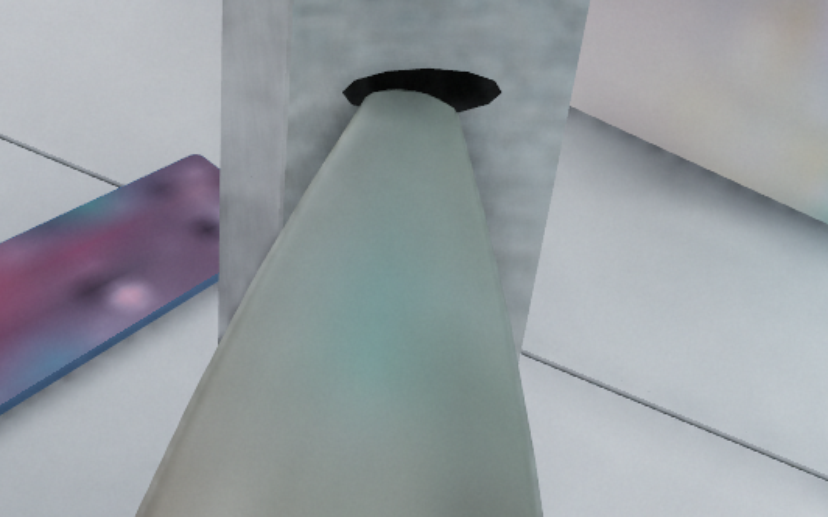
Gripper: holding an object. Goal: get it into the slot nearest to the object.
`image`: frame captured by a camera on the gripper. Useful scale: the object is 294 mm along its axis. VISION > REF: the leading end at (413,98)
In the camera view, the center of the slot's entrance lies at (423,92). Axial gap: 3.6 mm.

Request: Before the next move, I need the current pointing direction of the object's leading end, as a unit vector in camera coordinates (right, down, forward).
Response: [0.08, -0.51, 0.85]

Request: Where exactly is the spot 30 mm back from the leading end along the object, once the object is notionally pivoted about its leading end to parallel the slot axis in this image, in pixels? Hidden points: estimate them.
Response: (553,406)

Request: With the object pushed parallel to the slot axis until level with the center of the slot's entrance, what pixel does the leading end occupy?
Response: (401,71)

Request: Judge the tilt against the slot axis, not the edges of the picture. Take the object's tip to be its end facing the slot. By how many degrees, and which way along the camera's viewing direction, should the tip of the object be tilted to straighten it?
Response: 10° toward the camera

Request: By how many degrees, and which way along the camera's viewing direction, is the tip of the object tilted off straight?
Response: 10° away from the camera

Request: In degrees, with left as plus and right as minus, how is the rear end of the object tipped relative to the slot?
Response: +17°

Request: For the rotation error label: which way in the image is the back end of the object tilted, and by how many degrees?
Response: Left, 17°

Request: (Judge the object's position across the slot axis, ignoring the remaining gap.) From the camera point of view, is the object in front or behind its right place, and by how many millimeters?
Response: In front, 2.8 mm

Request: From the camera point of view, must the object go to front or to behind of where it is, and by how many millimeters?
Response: To behind, 2.8 mm
